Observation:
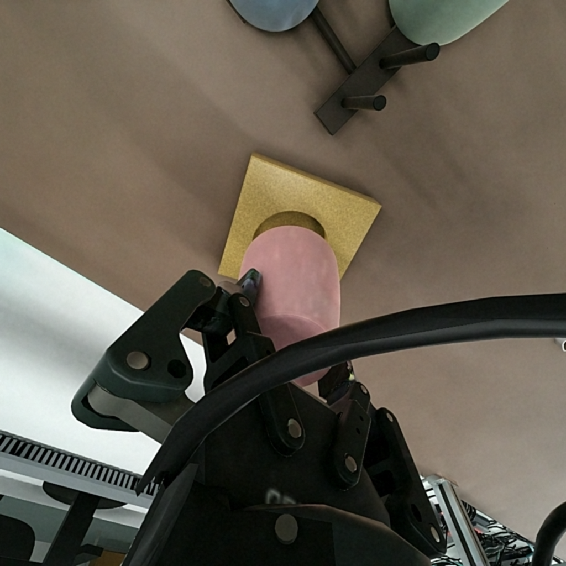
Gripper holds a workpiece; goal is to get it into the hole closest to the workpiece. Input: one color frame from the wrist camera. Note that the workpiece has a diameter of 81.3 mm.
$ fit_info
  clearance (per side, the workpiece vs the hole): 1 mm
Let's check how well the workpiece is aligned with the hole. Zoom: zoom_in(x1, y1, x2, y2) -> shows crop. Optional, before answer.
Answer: zoom_in(180, 100, 490, 410)
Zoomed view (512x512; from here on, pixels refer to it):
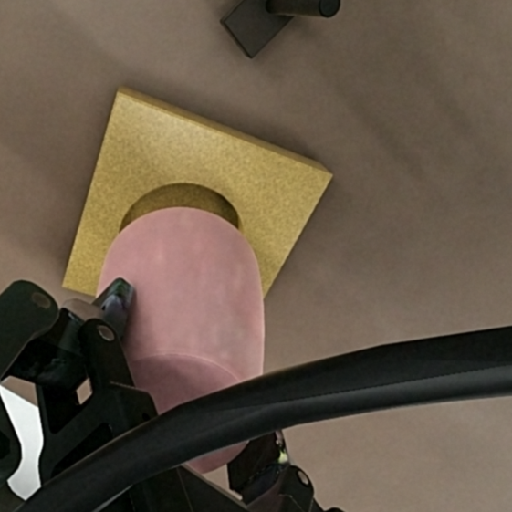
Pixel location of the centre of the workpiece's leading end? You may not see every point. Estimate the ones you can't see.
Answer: (180, 283)
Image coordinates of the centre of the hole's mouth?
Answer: (181, 244)
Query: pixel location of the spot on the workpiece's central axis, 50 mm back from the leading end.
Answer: (177, 333)
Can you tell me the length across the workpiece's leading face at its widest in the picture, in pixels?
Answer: 157 px
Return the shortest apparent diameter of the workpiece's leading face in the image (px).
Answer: 142 px
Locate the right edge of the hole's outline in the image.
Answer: (244, 236)
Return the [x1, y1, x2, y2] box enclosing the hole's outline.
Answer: [117, 182, 244, 298]
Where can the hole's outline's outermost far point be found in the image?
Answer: (187, 298)
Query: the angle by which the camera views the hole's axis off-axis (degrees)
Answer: 26.0 degrees
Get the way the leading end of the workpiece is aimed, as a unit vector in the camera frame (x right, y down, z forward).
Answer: [0.04, -0.46, 0.89]
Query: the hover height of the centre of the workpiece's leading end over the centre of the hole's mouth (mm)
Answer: 67.6 mm
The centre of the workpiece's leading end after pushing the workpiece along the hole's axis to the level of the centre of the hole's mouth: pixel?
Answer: (174, 229)
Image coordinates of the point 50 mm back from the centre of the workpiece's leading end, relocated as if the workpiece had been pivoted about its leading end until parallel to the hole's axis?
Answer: (186, 342)
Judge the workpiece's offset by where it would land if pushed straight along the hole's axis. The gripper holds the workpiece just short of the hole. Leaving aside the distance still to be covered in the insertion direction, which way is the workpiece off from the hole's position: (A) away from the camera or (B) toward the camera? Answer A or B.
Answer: B
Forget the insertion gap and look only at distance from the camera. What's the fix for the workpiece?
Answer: Move it away from the camera.
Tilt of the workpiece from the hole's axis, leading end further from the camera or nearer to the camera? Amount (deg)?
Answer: further, 5.7 degrees
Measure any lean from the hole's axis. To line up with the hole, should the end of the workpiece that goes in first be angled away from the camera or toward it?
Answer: toward
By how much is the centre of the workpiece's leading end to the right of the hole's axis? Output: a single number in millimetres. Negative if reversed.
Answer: -3.1
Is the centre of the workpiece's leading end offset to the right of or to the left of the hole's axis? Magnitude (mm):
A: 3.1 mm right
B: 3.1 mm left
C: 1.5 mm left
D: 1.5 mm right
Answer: B
